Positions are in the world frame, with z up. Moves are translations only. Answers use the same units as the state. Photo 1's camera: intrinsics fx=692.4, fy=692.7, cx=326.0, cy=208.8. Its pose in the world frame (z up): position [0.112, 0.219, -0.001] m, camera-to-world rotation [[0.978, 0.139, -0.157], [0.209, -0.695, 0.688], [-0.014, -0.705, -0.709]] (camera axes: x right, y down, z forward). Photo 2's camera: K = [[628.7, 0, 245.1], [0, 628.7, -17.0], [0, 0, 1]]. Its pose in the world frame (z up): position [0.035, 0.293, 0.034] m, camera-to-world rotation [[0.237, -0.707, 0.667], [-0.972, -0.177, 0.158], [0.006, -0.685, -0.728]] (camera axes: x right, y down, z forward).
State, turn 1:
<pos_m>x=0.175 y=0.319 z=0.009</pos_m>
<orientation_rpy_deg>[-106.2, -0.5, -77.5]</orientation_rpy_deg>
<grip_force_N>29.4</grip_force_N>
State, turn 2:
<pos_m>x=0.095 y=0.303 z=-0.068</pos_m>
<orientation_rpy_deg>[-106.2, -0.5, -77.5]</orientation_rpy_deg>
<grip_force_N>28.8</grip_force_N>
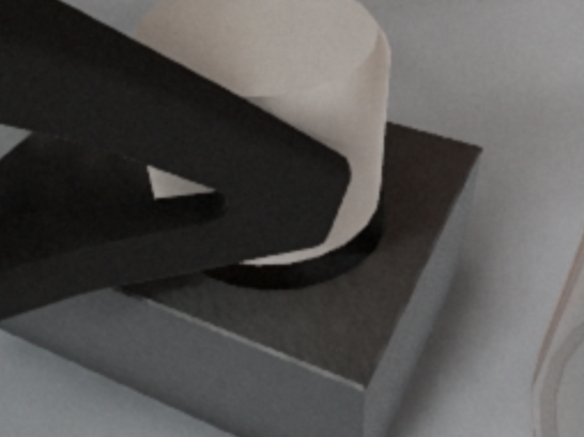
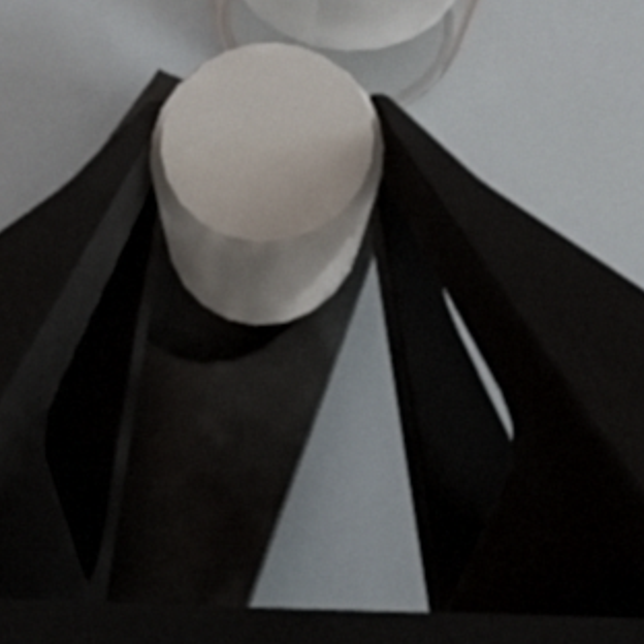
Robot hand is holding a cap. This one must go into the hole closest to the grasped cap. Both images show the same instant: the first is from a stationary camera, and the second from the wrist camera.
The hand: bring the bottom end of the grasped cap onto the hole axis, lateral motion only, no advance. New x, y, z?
x=0.093 y=0.312 z=-0.068
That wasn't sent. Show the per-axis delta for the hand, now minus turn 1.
x=-0.080 y=-0.016 z=-0.077
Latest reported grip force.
28.8 N
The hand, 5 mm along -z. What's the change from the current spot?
x=0.000 y=0.000 z=-0.005
